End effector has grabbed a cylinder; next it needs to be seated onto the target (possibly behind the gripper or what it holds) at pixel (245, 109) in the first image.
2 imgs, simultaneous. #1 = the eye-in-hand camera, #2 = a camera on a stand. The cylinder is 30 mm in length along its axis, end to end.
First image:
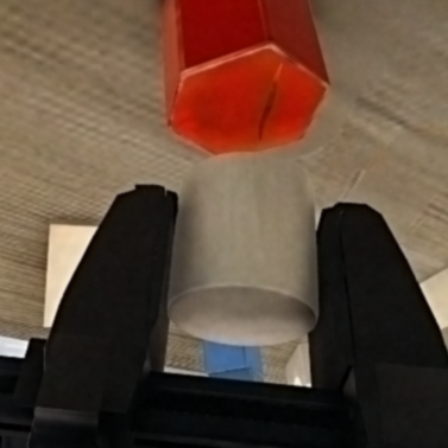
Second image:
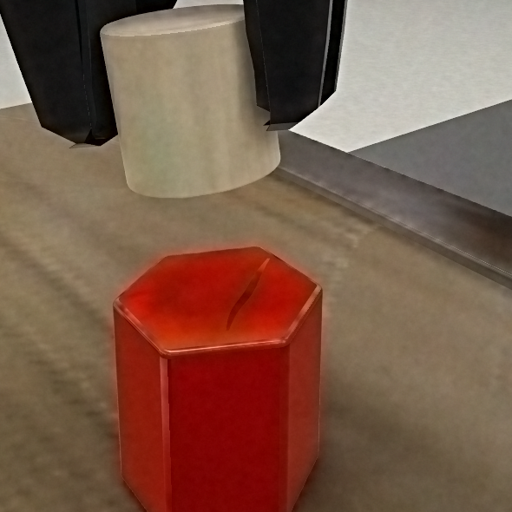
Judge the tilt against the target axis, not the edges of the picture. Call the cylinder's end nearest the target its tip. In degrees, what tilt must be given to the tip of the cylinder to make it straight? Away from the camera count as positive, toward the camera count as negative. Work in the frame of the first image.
-3°
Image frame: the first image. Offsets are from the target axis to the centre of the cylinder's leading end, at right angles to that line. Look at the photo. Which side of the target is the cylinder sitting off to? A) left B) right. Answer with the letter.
A
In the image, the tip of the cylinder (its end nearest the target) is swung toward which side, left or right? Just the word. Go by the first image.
right
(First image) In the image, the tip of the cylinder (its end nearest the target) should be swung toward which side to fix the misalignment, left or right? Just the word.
left
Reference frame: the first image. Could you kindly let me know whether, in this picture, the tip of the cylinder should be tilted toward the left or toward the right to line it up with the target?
The tip should be tilted toward the left.
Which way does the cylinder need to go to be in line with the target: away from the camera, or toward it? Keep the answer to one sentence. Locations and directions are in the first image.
It needs to go away from the camera.
